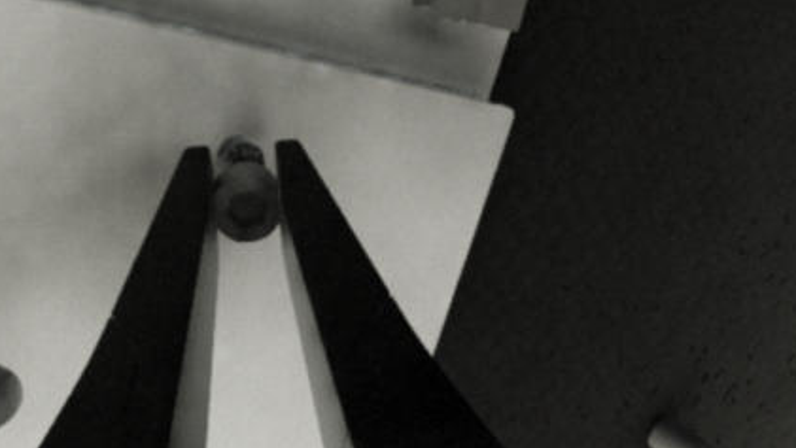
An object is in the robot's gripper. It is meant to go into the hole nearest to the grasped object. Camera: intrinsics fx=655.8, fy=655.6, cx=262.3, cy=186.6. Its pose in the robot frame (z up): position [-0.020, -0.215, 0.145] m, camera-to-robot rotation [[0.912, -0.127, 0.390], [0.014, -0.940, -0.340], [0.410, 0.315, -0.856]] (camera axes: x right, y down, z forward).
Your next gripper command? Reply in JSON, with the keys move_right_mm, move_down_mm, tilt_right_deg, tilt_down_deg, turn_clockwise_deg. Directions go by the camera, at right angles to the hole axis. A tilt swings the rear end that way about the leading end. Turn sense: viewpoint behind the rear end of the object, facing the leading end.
{"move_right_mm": -0.4, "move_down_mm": -0.1, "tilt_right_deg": 22, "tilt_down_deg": 0, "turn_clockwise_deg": 0}
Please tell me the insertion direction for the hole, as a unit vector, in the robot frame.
[0.00, 0.00, -1.00]
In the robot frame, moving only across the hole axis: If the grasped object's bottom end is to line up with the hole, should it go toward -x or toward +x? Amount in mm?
0.4 mm -x
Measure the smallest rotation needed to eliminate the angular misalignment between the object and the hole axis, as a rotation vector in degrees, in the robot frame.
[0, 22, 0]
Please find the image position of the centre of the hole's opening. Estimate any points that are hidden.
(237, 155)
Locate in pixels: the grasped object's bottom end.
(245, 159)
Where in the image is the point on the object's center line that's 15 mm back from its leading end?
(246, 184)
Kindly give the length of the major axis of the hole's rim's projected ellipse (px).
42
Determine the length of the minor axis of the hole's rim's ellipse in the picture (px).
37
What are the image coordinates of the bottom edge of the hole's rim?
(237, 175)
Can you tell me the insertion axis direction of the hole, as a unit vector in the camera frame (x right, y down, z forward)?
[-0.41, -0.32, 0.86]
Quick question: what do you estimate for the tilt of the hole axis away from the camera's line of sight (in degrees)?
27.7
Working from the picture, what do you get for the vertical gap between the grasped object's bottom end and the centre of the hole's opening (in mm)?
3.5
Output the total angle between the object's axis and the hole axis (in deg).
22.3
